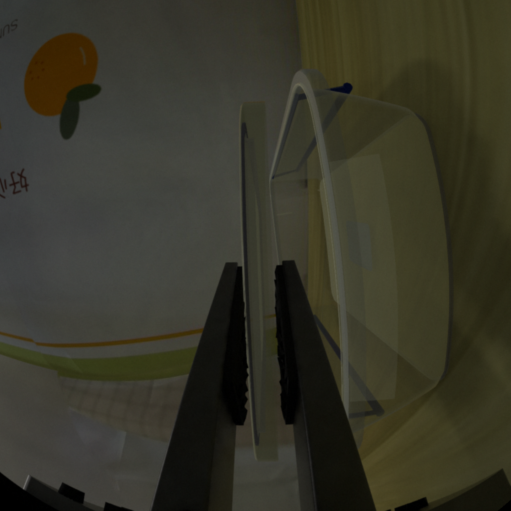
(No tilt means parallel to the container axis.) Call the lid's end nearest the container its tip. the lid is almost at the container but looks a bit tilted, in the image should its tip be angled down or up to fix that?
its tip should be angled up.
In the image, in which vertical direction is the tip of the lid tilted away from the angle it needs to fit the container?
Down
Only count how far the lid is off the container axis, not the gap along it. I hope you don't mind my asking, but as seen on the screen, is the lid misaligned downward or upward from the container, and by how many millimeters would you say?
Downward, 15.2 mm
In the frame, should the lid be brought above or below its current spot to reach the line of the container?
Above
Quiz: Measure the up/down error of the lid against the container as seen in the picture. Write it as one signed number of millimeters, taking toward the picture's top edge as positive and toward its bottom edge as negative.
-15.2 mm
